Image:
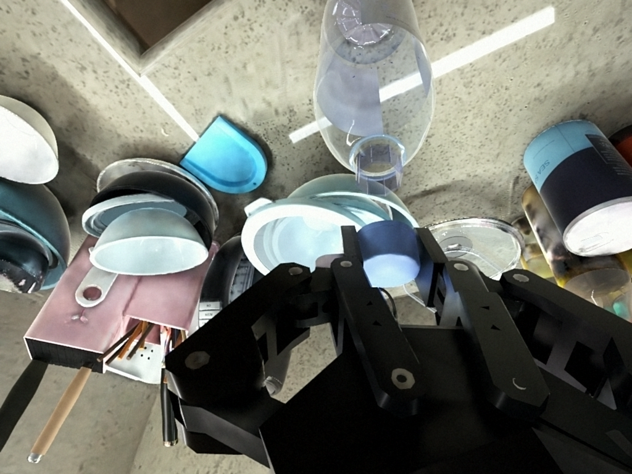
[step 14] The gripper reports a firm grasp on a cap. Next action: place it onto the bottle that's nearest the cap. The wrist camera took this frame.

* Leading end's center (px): (384, 240)
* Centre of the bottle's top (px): (379, 179)
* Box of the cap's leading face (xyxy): [353, 219, 415, 257]
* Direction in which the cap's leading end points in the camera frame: [0.04, -0.78, 0.62]
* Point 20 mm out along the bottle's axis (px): (381, 207)
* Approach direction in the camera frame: [0.07, -0.76, 0.64]
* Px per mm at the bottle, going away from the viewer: 1.5
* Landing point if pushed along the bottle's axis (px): (380, 198)

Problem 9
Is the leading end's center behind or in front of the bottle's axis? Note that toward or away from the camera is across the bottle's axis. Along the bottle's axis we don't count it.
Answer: Behind

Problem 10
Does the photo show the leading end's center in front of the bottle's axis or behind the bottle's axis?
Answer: Behind

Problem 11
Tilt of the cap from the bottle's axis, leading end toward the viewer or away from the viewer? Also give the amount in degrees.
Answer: Toward, 2 degrees
